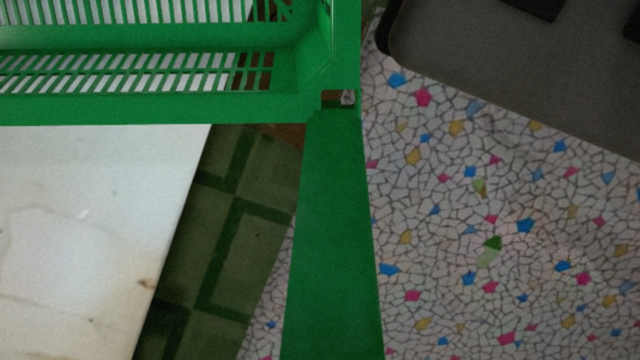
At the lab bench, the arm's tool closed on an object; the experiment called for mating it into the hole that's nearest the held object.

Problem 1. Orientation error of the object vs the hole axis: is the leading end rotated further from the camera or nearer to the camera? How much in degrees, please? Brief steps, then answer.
Leading end at (335, 128)
50 mm back along its center line: (334, 192)
If it were straight, that would be at (337, 191)
The difference has a component of 1.1 px further from the camera
At about 2.92 px/mm, that's 1.1 / 2.92 = 0.4 mm
Its back end leans asin(0.4 / 50) = 0° that way
Final answer: 0°
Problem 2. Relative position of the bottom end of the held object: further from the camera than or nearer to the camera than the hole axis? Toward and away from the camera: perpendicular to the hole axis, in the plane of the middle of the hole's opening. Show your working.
Leading end at (335, 128), hole at (339, 107)
Gap along the axis ≈ 35.2 mm
Pushed straight in, it lands at (333, 97)
Its miss has a component of 10.1 px nearer to the camera
Scale that way ≈ 2.2 px/mm
Offset = 10.1 / 2.2 = 4.6 mm
Final answer: nearer
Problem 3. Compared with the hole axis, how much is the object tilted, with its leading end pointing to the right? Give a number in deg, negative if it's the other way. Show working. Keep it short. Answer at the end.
Leading end at (335, 128)
50 mm back along its center line: (334, 192)
If it were straight, that would be at (337, 191)
The difference has a component of 3.2 px to the left
At about 3.32 px/mm, that's 3.2 / 3.32 = 1.0 mm
Its back end leans asin(1.0 / 50) = 1° that way, so its leading end points to the right
Final answer: +1
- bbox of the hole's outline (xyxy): [320, 89, 358, 125]
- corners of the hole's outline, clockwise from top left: (320, 89), (358, 89), (357, 124), (320, 125)
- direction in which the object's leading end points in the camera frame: [0.02, -0.46, 0.89]
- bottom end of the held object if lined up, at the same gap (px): (341, 139)
